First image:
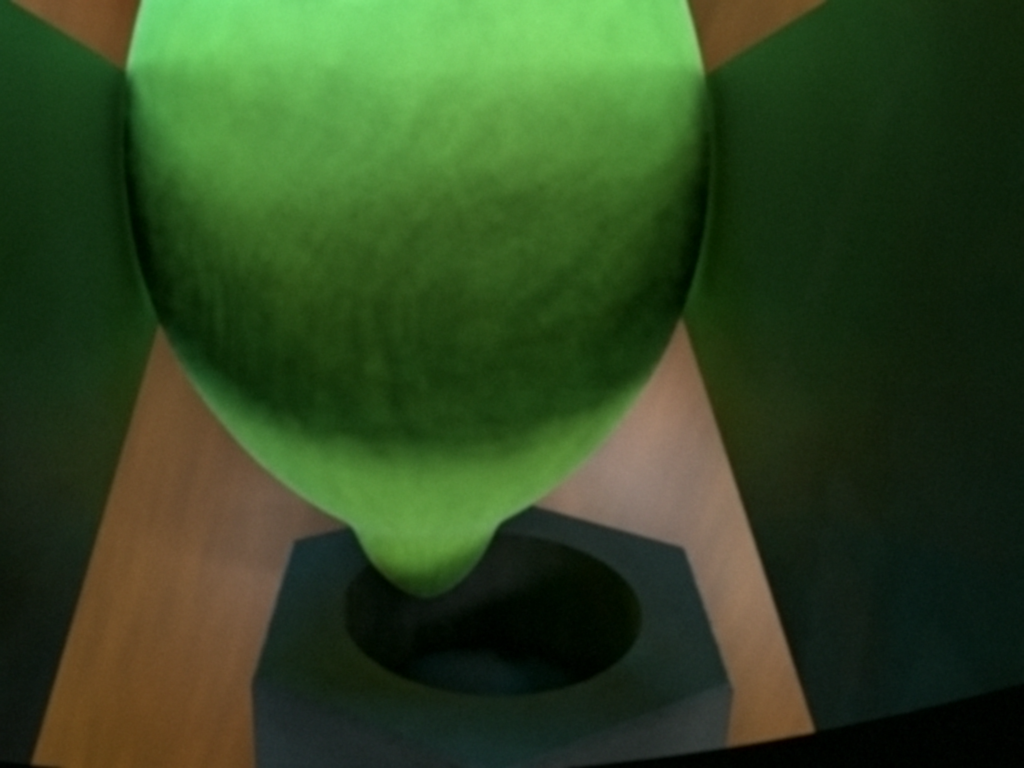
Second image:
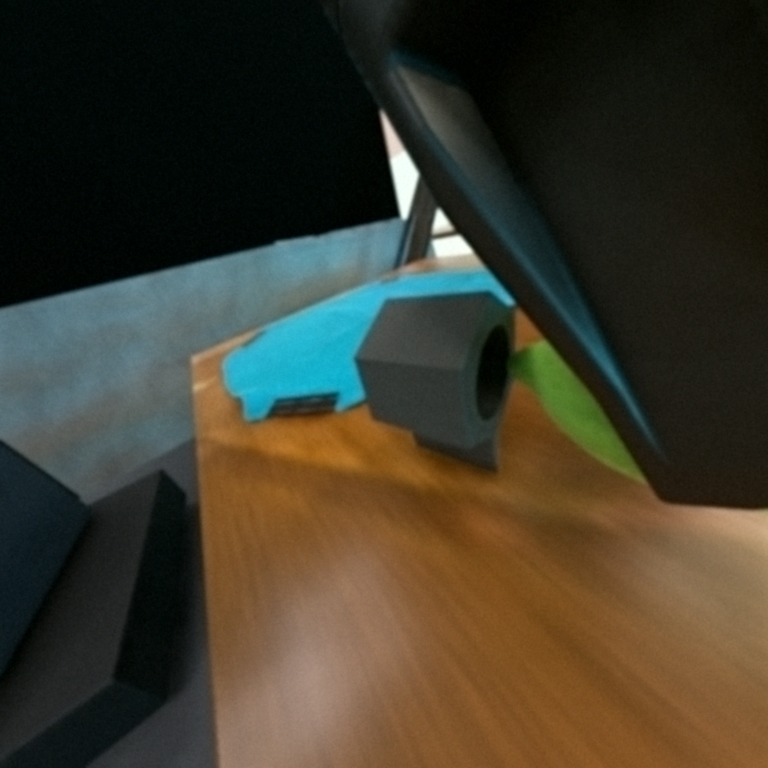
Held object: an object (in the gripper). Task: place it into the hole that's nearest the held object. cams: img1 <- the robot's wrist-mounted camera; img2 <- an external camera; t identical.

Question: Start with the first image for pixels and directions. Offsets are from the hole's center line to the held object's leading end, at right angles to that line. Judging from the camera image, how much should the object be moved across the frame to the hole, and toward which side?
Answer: 6 mm toward the right

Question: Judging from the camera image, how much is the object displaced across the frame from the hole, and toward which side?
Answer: 6 mm toward the left

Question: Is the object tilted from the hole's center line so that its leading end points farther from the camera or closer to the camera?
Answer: closer

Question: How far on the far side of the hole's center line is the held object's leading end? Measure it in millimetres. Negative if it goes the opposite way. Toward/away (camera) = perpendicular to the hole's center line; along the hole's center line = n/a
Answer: -1
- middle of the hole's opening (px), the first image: x=492, y=604
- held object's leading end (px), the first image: x=426, y=593
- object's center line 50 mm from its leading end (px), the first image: x=418, y=36
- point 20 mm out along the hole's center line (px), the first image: x=500, y=410
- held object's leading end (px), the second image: x=506, y=362
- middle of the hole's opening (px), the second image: x=494, y=373
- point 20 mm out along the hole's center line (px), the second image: x=579, y=383
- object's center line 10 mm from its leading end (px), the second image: x=545, y=367
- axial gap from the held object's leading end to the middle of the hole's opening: 1 mm
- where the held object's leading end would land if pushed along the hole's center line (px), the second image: x=501, y=362
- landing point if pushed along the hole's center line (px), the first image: x=426, y=606

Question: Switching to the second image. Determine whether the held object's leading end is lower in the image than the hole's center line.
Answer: no

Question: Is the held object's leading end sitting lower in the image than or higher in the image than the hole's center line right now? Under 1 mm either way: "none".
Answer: higher
